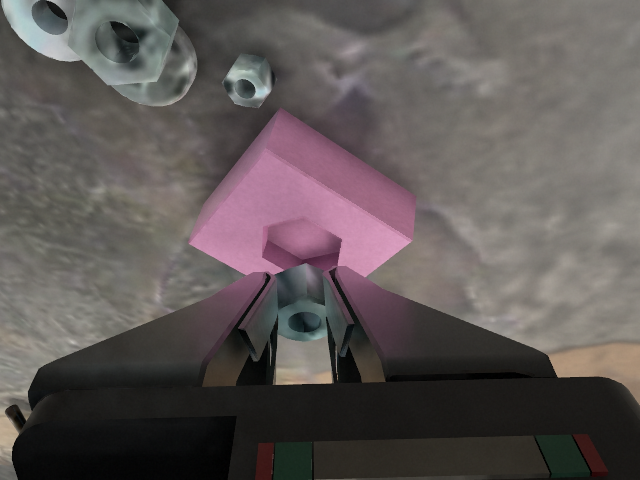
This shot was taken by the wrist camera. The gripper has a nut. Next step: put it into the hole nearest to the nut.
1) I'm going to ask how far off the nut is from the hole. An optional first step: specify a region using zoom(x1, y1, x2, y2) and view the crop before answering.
zoom(220, 170, 400, 350)
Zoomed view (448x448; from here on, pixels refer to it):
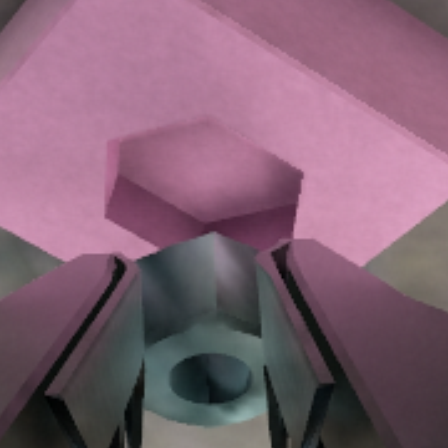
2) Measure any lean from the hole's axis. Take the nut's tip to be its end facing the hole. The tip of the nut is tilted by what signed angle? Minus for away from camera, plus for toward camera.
-3°
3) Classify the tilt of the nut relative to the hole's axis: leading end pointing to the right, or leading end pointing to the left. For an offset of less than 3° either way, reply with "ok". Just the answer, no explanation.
left
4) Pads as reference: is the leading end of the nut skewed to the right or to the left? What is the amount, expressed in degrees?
left, 1°
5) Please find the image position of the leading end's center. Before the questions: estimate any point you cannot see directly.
(208,288)
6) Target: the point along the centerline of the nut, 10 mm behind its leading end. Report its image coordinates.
(210,370)
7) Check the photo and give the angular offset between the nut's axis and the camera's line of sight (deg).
50°
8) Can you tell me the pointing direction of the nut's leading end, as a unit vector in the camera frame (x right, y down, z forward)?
[-0.04, -0.72, 0.70]
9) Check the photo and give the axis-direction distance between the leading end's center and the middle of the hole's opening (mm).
12 mm
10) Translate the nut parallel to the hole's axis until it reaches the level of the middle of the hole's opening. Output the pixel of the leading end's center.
(228,201)
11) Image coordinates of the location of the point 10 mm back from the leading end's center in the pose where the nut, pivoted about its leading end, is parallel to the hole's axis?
(189,370)
